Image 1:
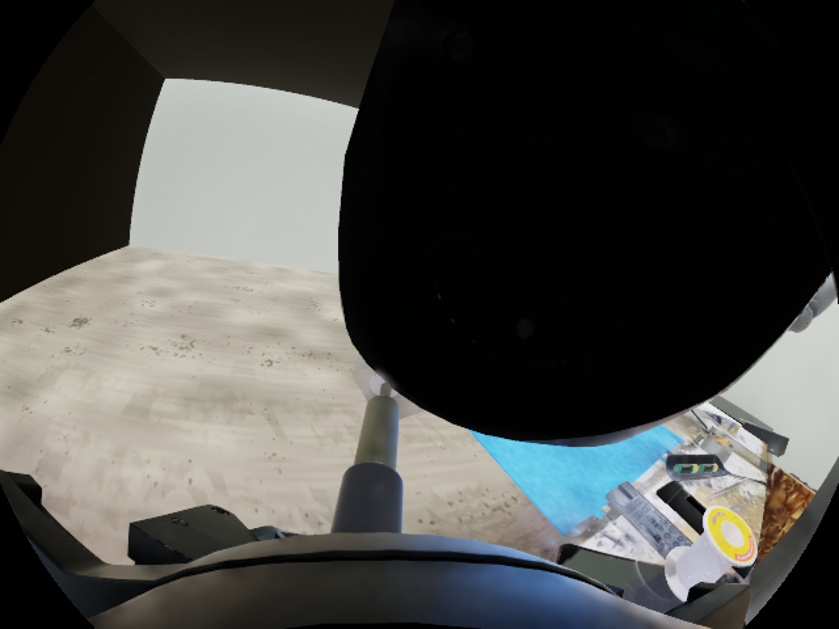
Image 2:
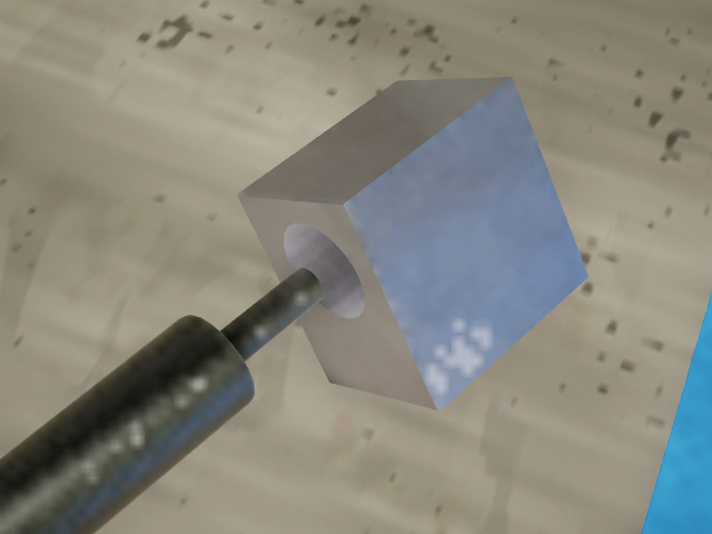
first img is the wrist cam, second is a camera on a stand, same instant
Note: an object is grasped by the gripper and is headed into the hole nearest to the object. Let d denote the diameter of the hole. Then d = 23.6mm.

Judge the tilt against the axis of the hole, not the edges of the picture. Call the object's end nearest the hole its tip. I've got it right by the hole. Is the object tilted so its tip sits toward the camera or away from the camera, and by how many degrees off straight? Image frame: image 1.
Tip toward the camera, 3°
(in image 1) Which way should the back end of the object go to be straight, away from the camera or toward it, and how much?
Toward the camera, 3 degrees.
